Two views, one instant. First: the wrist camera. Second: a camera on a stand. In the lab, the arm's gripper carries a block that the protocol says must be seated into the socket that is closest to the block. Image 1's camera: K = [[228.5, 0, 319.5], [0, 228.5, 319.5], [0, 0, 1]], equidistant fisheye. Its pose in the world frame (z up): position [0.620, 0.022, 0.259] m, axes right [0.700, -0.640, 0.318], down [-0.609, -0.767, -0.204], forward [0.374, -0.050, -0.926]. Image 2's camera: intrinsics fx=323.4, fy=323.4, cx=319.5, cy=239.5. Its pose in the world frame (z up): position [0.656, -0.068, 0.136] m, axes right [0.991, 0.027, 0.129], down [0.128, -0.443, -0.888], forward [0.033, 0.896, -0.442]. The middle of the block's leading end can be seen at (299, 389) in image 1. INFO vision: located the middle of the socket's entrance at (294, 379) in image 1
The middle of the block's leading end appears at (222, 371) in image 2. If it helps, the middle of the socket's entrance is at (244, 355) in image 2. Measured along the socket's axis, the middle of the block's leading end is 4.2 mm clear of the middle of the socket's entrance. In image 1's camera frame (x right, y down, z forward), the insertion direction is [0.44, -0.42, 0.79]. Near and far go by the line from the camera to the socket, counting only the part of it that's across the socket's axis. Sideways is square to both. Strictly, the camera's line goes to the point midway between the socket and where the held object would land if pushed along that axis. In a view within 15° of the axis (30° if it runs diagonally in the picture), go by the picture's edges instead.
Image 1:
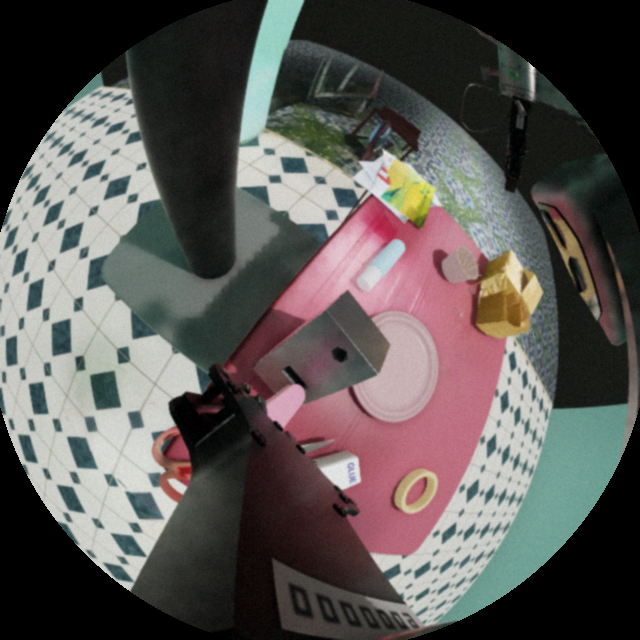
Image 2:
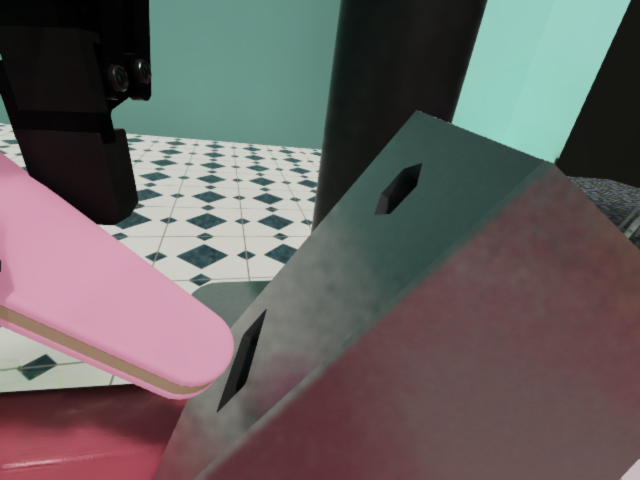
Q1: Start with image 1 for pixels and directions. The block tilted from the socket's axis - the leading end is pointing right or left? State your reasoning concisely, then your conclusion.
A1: Leading end at (299, 389)
30 mm back along its center line: (276, 411)
If it were straight, that would be at (279, 414)
The difference has a component of 3.6 px left
At about 1.38 px/mm, that's 3.6 / 1.38 = 2.6 mm
Its rear end leans asin(2.6 / 30) = 5° that way, so its leading end points right
Answer: right

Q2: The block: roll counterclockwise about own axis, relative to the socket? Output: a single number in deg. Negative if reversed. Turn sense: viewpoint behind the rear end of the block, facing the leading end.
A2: -9

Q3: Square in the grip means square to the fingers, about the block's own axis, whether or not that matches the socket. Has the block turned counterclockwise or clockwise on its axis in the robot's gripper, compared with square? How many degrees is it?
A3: clockwise, 10 degrees

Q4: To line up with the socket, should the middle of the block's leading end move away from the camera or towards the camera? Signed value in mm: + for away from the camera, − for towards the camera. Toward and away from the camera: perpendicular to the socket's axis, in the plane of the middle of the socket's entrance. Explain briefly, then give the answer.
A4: Image 1: leading end at (299, 389), socket at (294, 379)
Image 2: leading end at (222, 371), socket at (244, 355)
Let g be the gap along the axis, d the offset away from image 1's camera, and s the offset to the right in image 1
s ≈ 8.3 mm
In image 1 it looks 3.6 mm out along the axis: 0.8 g + 0.6 d - 0.02 s = 3.6
In image 2 it looks 5.0 mm across the axis (down is positive): 0.85 d + 0.53 s = 5.0
Solving: g = 4.2 mm, d = 0.7 mm
Answer: -0.7
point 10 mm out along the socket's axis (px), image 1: (288, 386)
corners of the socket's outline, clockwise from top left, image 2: (267, 307), (245, 383), (215, 414), (243, 334)
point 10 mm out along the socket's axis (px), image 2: (208, 335)
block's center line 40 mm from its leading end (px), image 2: (48, 265)
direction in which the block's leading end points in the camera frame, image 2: [0.79, 0.59, 0.17]
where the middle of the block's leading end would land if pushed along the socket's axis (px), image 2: (238, 380)
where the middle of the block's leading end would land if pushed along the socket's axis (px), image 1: (302, 385)
